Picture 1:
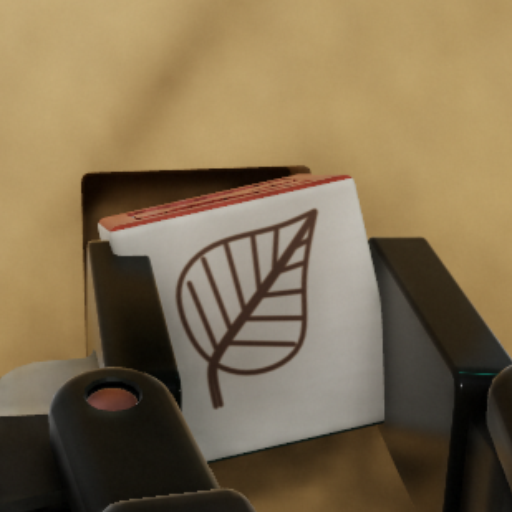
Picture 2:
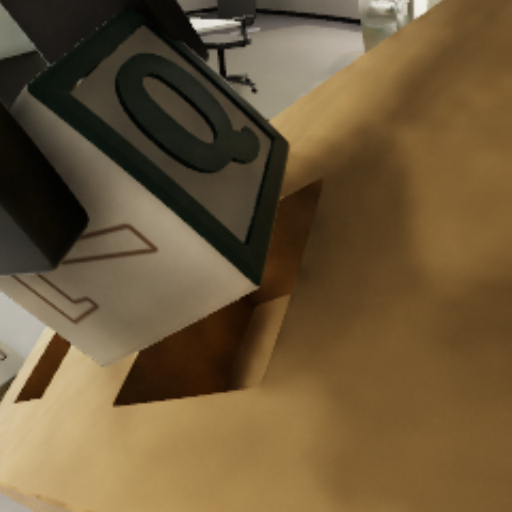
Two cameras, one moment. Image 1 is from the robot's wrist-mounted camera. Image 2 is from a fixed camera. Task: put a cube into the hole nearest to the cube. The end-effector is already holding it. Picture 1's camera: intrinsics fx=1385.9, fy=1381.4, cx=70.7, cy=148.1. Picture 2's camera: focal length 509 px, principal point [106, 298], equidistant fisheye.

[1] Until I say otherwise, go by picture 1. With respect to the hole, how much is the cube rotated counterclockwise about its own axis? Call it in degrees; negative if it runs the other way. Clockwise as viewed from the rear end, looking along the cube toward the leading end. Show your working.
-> Across its leading end, its midline runs from [118, 324] to [328, 276]
Matched to the hole, that would run from [116, 304] to [330, 296]
So it's rolled about 11° counterclockwise
So: 11
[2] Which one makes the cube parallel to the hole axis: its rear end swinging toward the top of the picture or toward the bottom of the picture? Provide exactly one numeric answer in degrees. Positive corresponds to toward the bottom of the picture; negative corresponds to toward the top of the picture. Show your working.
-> Leading end at [223, 300]
30 mm back along its center line: [258, 324]
If it were straight, that would be at [252, 323]
The difference has a component of 1.1 px toward the bottom of the picture
At about 8.42 px/mm, that's 1.1 / 8.42 = 0.1 mm
Its rear end leans asin(0.1 / 30) = 0° that way
So: 0
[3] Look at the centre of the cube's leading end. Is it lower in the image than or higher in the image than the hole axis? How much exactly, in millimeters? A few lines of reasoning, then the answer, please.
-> Leading end at [223, 300], hole at [199, 284]
Gap along the axis ≈ 5.4 mm
Pushed straight in, it lands at [219, 296]
Its miss has a component of 12.9 px toward the bottom of the picture
Scale that way ≈ 6.92 px/mm
Offset = 12.9 / 6.92 = 1.9 mm
So: 1.9 mm lower
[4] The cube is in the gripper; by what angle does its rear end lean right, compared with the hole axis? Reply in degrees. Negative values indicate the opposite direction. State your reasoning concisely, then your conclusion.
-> Leading end at [223, 300]
30 mm back along its center line: [258, 324]
If it were straight, that would be at [252, 323]
The difference has a component of 6.3 px right
At about 8.43 px/mm, that's 6.3 / 8.43 = 0.7 mm
Its rear end leans asin(0.7 / 30) = 1° that way, so its leading end points left
So: 1
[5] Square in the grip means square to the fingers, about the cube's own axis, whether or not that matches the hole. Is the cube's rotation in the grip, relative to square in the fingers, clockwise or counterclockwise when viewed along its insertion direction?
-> Counterclockwise
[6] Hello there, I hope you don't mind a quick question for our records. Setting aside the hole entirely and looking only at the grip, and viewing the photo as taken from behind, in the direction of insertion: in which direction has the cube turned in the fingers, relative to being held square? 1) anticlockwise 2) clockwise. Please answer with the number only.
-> 1
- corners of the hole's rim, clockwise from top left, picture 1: [80, 172], [310, 165], [319, 395], [87, 403]
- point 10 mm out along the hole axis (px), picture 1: [206, 289]
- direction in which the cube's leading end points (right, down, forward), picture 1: [-0.03, 0.01, 1.00]
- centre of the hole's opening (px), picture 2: [214, 298]
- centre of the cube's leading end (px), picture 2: [202, 256]
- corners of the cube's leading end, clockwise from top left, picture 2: [167, 237], [293, 143], [264, 289], [104, 372]
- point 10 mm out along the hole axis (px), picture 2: [162, 255]
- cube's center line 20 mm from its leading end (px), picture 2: [90, 161]
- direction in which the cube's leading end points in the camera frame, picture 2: [0.77, 0.60, 0.23]
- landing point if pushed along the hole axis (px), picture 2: [229, 279]
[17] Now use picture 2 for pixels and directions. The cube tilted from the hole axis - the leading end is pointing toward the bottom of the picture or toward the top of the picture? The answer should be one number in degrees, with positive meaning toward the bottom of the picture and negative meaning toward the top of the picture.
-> 1
